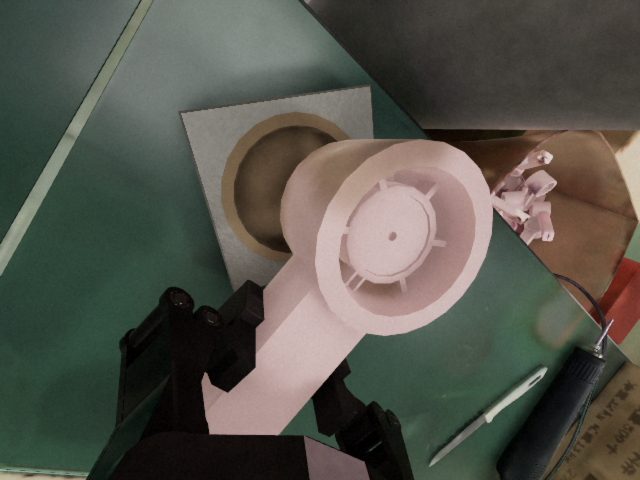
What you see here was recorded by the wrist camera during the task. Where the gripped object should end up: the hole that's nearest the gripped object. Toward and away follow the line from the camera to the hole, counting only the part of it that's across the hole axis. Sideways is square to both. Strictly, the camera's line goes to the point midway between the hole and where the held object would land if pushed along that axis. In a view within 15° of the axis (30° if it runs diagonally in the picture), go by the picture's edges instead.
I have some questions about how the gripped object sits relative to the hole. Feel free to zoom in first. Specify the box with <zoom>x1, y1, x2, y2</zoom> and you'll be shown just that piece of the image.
<zoom>150, 40, 500, 390</zoom>
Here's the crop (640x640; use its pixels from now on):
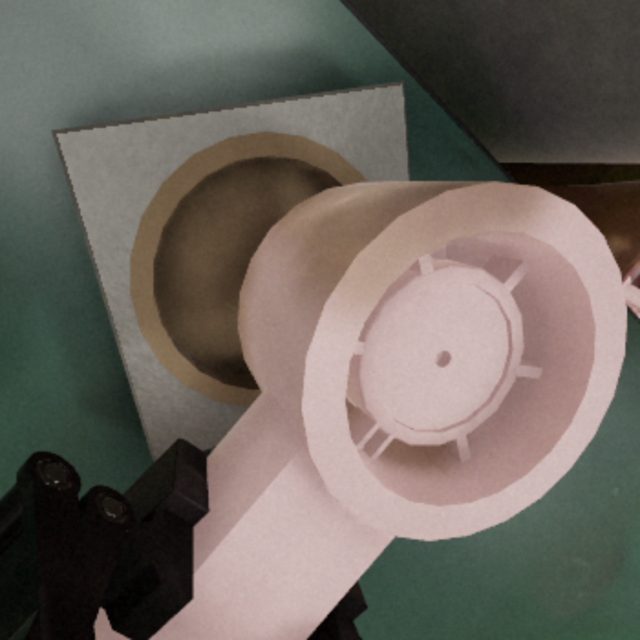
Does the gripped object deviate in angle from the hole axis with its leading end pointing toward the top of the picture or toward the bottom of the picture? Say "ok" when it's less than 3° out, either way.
ok
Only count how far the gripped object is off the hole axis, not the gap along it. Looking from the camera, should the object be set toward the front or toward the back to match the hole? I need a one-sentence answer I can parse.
It should be set toward the front.
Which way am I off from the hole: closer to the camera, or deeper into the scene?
Deeper into the scene.
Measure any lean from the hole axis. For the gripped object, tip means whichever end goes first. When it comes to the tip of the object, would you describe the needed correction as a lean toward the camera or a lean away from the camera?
Toward
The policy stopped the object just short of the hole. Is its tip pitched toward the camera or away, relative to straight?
Its tip is pitched away from the camera.
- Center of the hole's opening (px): (273, 281)
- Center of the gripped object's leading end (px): (360, 313)
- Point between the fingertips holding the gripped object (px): (242, 533)
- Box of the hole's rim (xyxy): [153, 155, 378, 389]
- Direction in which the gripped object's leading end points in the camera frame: [-0.32, -0.30, 0.90]
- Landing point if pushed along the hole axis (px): (314, 288)
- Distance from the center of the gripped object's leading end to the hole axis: 12.5 mm
